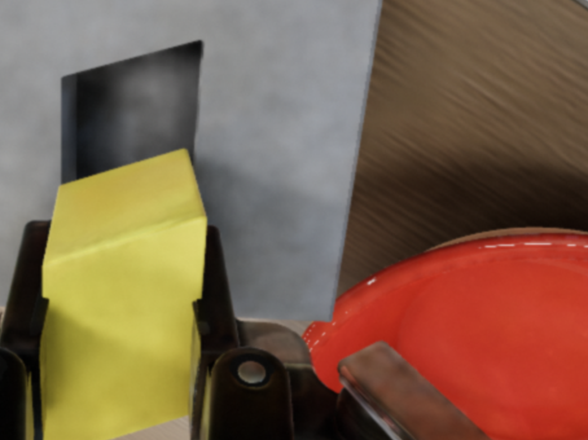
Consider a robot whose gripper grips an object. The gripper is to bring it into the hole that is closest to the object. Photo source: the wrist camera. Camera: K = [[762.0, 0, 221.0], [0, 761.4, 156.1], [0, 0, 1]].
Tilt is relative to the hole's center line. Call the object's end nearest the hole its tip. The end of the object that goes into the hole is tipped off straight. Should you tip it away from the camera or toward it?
toward
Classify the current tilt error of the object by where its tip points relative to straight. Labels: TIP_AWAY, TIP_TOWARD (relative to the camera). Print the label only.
TIP_AWAY
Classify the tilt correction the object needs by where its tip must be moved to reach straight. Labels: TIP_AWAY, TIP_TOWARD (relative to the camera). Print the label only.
TIP_TOWARD
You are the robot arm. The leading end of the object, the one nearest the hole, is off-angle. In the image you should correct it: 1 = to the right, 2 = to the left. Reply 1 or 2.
1
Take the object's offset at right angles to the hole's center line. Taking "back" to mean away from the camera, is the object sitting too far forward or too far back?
too far back
